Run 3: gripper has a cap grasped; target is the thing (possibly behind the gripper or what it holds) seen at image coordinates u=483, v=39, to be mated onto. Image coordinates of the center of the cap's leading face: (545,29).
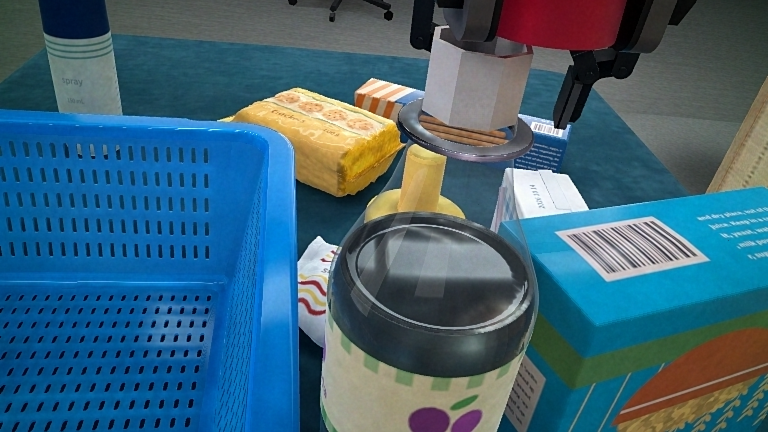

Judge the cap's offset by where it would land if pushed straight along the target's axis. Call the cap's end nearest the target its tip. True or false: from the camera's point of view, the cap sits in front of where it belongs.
True
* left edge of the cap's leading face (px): (478,20)
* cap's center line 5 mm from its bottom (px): (550,5)
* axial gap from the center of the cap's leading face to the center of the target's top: 5.3 mm
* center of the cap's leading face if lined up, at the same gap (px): (487,16)
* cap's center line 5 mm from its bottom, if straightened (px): (551,6)
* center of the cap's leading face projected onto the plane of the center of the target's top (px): (539,53)
